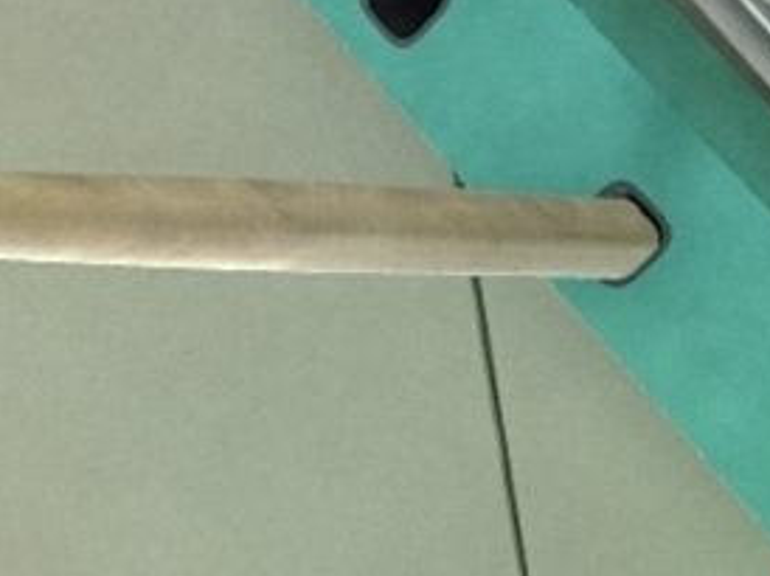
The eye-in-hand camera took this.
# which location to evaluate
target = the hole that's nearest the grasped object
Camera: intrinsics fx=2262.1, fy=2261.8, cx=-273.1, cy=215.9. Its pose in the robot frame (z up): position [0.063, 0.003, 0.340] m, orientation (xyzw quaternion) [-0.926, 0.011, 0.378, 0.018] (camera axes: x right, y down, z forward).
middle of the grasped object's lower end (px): [623, 238]
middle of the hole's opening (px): [618, 234]
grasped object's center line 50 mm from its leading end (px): [425, 231]
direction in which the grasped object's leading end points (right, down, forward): [0.73, 0.02, 0.68]
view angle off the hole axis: 23°
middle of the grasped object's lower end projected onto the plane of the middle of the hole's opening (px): [641, 239]

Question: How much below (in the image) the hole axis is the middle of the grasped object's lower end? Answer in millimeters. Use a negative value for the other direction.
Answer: 0.6

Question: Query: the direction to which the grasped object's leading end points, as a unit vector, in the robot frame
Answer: [0.04, 0.00, -1.00]

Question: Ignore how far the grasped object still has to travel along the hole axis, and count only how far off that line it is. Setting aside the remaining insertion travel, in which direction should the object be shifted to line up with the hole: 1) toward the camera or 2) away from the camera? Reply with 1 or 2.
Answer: 2

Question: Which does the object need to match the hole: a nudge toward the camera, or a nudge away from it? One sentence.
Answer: It needs a nudge away from the camera.

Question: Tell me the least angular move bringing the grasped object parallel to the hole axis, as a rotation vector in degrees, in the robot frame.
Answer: [0, 2, 0]

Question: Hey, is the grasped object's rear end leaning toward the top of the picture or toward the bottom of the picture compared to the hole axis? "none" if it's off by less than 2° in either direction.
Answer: none

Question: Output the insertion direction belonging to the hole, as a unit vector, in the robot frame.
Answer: [0.00, 0.00, -1.00]

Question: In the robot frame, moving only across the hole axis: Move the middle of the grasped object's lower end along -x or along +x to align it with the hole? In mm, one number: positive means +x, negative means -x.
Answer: -3.1

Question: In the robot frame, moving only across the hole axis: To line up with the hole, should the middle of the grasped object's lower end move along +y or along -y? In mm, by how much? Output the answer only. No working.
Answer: +y, 0.8 mm
